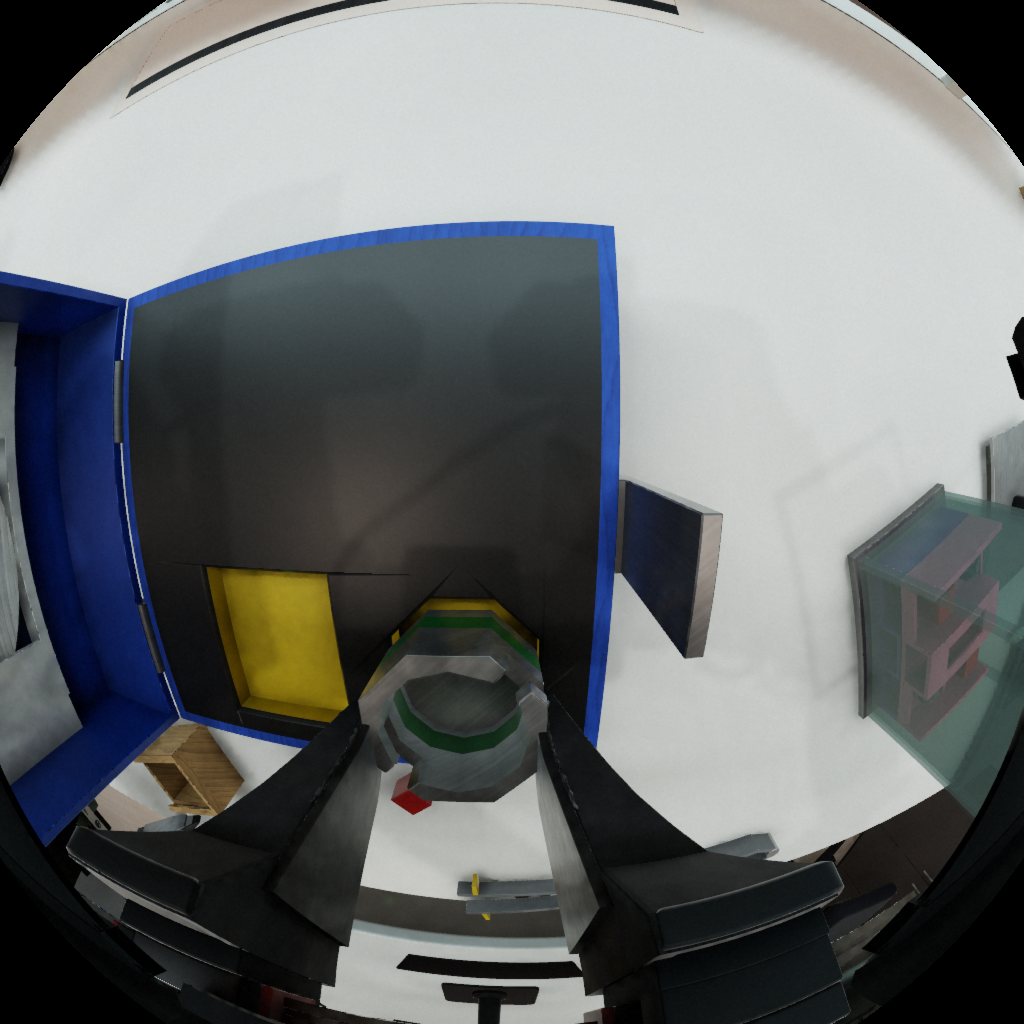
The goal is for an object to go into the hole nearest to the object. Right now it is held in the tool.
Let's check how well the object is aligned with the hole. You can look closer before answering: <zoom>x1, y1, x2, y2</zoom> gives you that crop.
<zoom>320, 500, 580, 760</zoom>
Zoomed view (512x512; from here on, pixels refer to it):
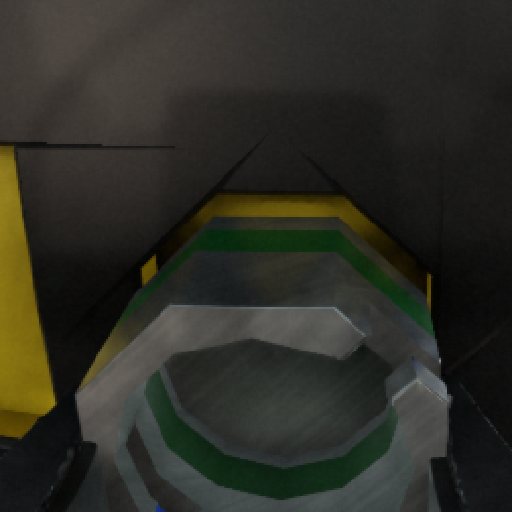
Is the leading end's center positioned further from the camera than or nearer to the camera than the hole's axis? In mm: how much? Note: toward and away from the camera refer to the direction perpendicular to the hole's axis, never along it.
0.1 mm further
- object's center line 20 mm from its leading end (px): [269, 422]
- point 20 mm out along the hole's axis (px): [267, 409]
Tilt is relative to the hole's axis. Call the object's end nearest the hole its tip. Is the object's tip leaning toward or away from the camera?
It's leaning away from the camera.
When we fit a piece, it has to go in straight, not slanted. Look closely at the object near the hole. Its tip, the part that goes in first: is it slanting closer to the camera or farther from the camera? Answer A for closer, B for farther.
B
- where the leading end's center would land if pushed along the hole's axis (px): [284, 331]
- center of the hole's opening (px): [283, 331]
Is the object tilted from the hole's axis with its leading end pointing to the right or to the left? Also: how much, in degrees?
1 degree left
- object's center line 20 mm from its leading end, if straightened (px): [264, 434]
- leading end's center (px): [281, 349]
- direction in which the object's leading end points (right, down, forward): [-0.03, -0.09, 1.00]
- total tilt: 6 degrees
